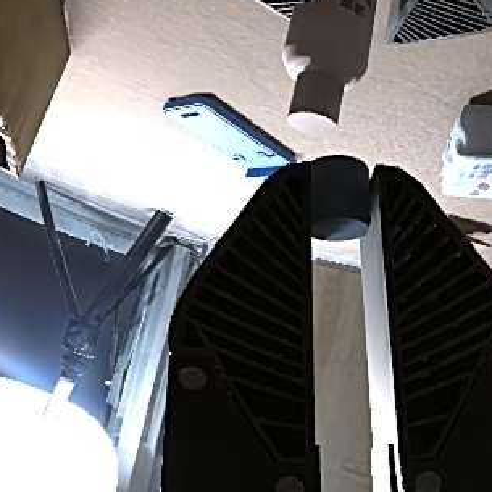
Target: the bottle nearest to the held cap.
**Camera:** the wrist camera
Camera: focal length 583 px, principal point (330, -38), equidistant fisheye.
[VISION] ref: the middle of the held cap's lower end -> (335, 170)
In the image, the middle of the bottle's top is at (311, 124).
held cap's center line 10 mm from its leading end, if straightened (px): (328, 211)
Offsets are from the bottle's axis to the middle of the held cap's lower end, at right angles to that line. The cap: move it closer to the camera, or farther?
Closer
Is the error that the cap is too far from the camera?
Yes
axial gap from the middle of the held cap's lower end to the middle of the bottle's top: 8 mm
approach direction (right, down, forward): [0.16, -0.74, 0.66]
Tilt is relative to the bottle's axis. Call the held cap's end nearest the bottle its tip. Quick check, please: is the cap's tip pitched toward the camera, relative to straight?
No
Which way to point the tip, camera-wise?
Toward the camera.
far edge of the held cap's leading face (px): (332, 185)
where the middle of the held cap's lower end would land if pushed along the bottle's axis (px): (341, 138)
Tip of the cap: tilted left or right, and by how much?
Left by 10°
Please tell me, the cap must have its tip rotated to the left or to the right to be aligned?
To the right.
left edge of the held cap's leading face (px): (301, 168)
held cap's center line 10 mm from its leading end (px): (337, 209)
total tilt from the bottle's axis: 13°
